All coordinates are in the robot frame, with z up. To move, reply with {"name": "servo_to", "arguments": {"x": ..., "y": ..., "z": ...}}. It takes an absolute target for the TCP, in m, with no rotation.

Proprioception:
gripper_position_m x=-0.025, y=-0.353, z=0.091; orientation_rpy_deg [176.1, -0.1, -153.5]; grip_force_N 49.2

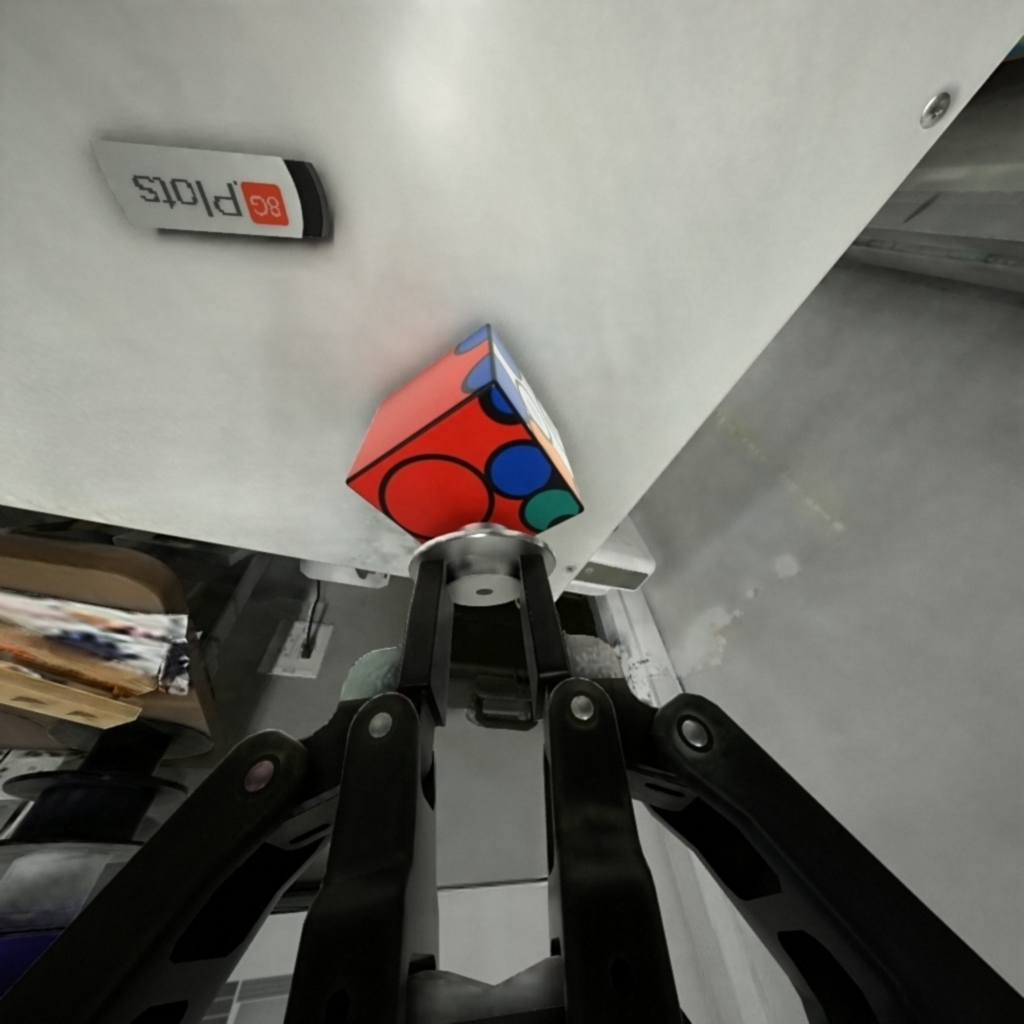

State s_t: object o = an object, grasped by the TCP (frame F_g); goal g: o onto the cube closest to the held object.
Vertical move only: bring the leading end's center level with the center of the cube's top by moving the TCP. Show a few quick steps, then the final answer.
Now at x=-0.025, y=-0.353, z=0.091
Move by x=0.000, y=0.000, z=-0.010
x: -0.025 + 0.000 = -0.025
y: -0.353 + 0.000 = -0.353
z: 0.091 - 0.010 = 0.081
=> {"name": "servo_to", "arguments": {"x": -0.025, "y": -0.353, "z": 0.081}}

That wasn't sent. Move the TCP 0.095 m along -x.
{"name": "servo_to", "arguments": {"x": -0.120, "y": -0.353, "z": 0.091}}

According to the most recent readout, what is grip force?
49.2 N
